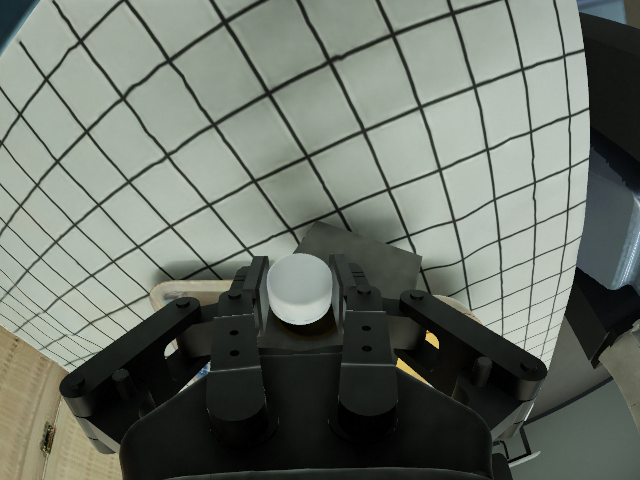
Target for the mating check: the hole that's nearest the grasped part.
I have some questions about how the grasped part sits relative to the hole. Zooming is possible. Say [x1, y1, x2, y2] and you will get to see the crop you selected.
[210, 210, 380, 380]
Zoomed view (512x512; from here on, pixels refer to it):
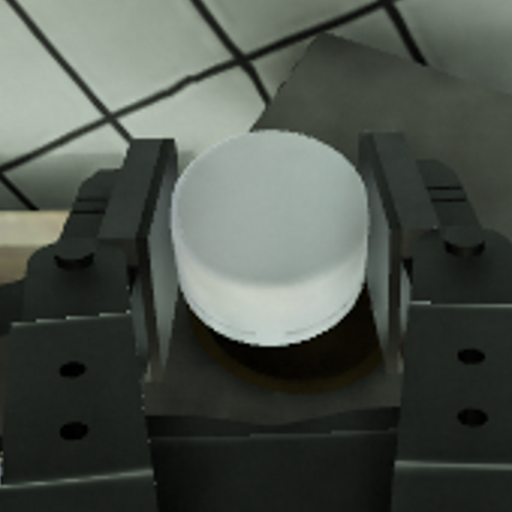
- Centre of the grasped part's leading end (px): [271, 263]
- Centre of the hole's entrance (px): [295, 301]
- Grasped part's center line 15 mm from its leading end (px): [269, 209]
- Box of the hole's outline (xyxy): [201, 231, 388, 380]
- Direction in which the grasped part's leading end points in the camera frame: [-0.03, 0.69, 0.73]
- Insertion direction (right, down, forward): [-0.12, 0.76, 0.64]
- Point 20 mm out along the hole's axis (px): [306, 227]
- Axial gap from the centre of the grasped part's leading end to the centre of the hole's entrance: 13.0 mm
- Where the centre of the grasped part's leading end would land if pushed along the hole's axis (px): [266, 310]
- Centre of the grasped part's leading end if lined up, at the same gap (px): [302, 254]

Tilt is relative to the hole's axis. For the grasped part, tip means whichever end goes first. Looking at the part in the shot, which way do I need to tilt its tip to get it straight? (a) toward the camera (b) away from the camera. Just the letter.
a

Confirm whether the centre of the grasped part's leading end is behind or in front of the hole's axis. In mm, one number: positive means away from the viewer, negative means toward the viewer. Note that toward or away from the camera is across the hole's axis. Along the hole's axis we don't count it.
-2.8

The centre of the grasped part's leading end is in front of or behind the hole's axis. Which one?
In front

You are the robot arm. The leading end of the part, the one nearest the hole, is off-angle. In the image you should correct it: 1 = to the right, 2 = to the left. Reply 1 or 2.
2

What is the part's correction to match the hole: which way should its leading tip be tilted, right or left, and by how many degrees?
Left, 5 degrees
